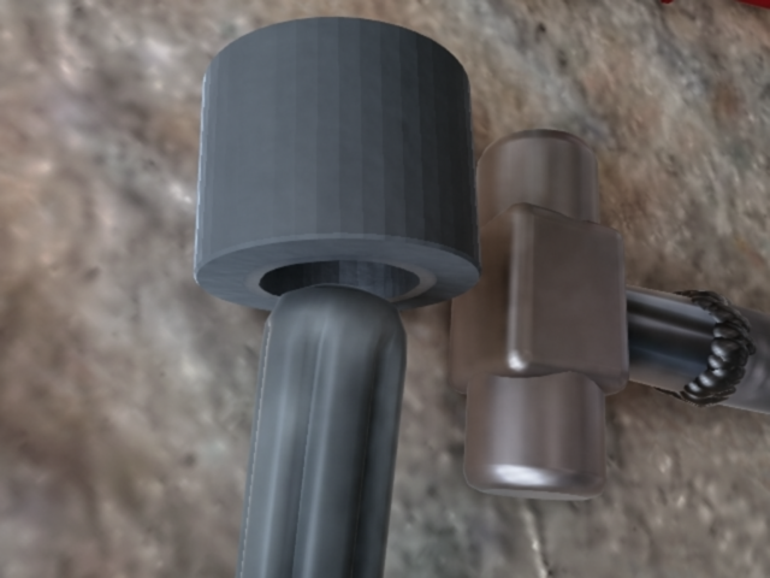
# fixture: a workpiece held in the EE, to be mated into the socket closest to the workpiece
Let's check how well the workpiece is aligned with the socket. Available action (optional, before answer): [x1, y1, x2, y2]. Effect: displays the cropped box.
[70, 150, 480, 560]
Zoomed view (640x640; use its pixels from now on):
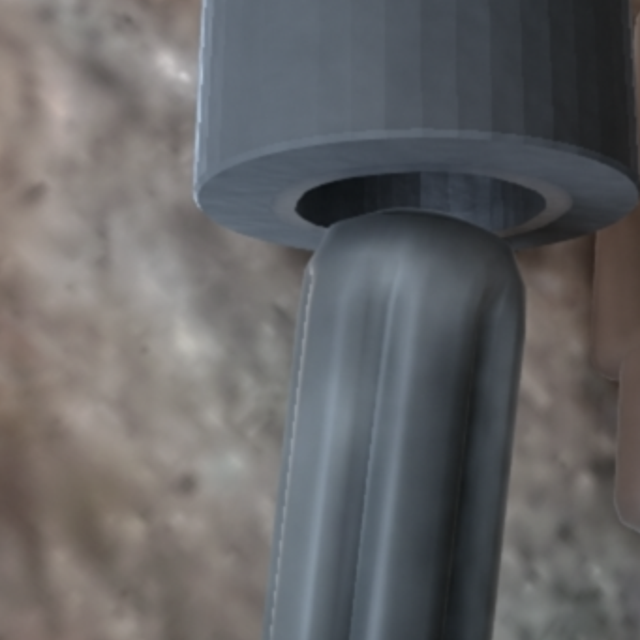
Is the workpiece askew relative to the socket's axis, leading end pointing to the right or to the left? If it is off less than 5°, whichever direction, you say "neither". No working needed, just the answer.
Right
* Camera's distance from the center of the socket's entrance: 10.7 cm
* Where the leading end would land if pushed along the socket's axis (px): (422, 196)
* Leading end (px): (422, 223)
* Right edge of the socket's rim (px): (546, 208)
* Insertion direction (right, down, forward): [-0.03, -0.97, 0.26]
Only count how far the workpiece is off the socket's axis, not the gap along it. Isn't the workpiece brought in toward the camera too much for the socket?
Yes
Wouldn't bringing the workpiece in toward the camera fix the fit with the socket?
No
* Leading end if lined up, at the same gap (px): (421, 234)
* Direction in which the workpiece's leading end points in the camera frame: [0.09, -0.96, 0.28]
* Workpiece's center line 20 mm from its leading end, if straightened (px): (424, 433)
